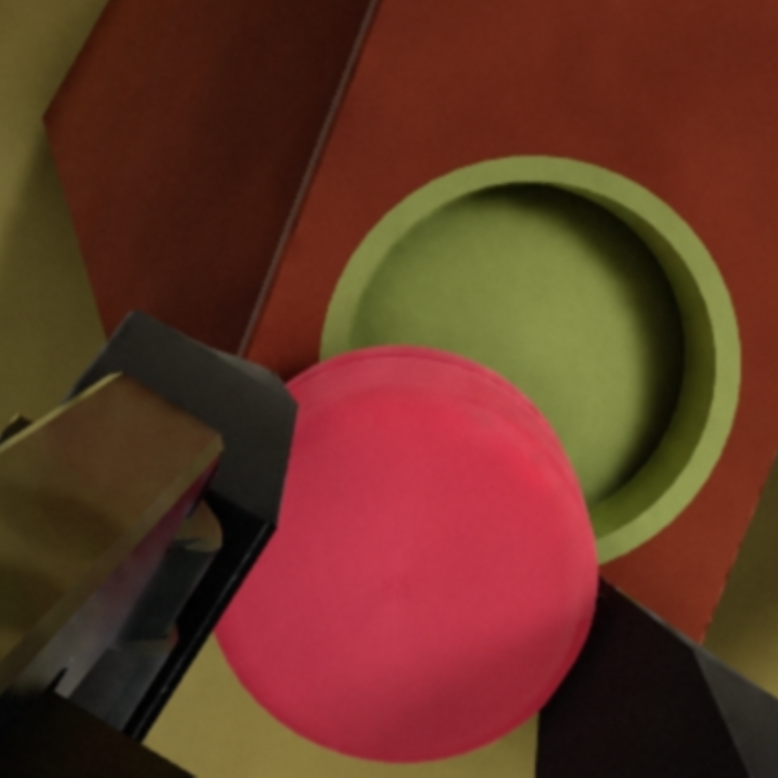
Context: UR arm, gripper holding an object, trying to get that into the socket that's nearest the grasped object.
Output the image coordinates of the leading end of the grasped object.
(399, 516)

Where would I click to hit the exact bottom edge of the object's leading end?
(398, 682)

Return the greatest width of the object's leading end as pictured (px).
355

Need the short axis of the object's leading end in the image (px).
336

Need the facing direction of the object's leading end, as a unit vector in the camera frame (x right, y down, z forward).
[0.07, -0.18, 0.98]

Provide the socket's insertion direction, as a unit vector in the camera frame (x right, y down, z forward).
[-0.03, -0.06, 1.00]

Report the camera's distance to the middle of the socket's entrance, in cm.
15.7 cm

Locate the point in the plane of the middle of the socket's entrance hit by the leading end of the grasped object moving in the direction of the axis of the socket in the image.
(390, 499)

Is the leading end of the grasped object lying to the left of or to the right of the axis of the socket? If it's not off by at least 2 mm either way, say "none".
Left

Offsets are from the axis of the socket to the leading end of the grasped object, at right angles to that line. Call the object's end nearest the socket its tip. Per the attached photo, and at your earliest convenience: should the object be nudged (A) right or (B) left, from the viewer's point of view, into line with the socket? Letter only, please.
A

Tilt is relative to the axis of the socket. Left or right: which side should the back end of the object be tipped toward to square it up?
Right

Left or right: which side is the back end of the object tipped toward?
Left

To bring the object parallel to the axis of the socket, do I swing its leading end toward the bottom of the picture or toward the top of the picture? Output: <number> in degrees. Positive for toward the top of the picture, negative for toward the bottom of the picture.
-7

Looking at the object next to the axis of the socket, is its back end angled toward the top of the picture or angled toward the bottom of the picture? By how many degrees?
7 deg down

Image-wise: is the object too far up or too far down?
Too far down

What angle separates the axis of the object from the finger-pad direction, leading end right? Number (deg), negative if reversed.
-1
